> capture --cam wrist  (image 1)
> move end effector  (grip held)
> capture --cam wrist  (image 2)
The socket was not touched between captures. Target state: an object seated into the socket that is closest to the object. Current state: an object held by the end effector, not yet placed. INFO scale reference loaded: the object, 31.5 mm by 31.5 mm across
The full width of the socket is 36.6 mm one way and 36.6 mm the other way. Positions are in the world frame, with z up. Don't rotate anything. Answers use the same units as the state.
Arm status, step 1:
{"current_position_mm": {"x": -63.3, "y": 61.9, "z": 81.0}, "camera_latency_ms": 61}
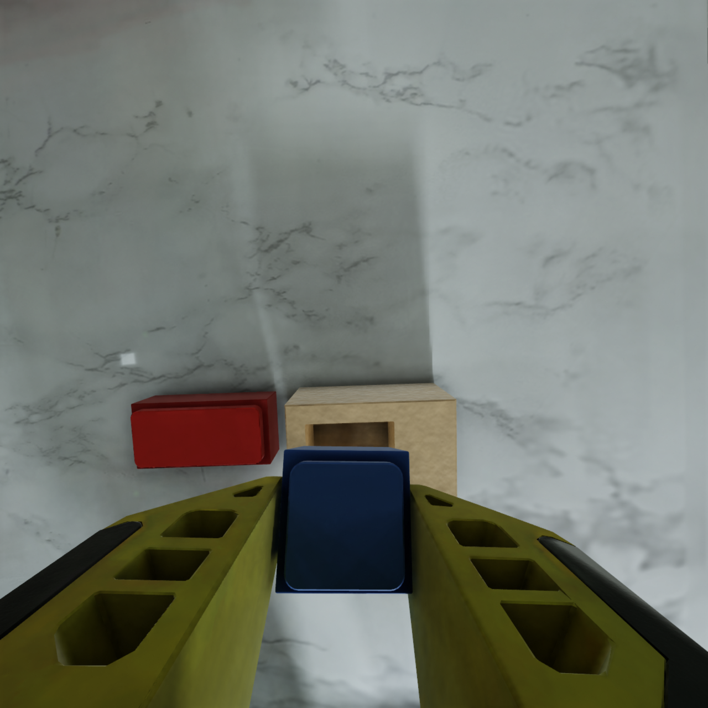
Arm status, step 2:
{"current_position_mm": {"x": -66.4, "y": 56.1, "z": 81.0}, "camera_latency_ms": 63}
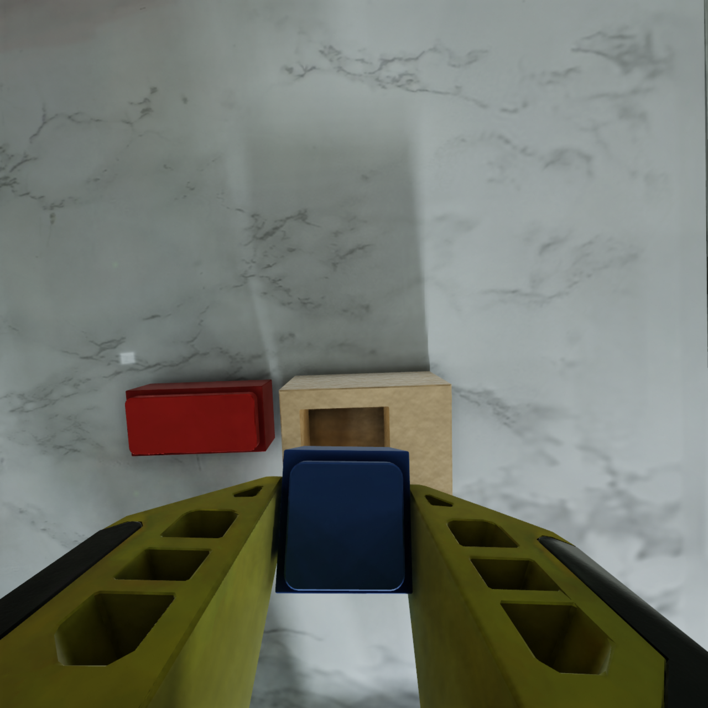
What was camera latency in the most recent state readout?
63 ms

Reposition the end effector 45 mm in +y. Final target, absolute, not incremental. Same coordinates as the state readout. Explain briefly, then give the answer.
Now at {"x": -66.4, "y": 56.1, "z": 81.0}
Move by {"x": 0.0, "y": 45.0, "z": 0.0}
x: -66.4 + 0.0 = -66.4
y: 56.1 + 45.0 = 101.1
z: 81.0 + 0.0 = 81.0
So: {"x": -66.4, "y": 101.1, "z": 81.0}
